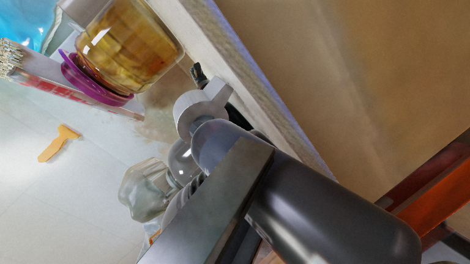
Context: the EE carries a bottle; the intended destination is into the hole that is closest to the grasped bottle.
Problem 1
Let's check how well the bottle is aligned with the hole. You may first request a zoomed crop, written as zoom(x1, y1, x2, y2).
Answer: zoom(140, 90, 240, 190)
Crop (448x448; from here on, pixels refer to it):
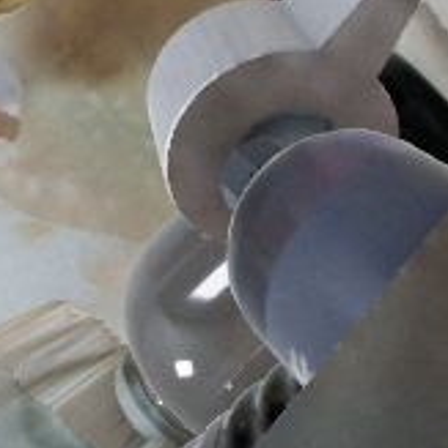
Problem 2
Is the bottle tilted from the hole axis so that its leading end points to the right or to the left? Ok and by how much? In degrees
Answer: 16 degrees left
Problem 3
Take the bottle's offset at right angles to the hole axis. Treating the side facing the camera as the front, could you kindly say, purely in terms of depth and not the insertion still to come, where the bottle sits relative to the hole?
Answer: In front of it
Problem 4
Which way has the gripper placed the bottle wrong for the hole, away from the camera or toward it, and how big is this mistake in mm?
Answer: Toward the camera, 13.3 mm.
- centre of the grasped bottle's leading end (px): (258, 174)
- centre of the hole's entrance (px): (290, 160)
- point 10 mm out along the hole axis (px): (300, 178)
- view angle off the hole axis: 35 degrees
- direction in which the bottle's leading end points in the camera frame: [-0.65, -0.41, 0.64]
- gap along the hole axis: 19.3 mm
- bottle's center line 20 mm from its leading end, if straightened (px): (280, 221)
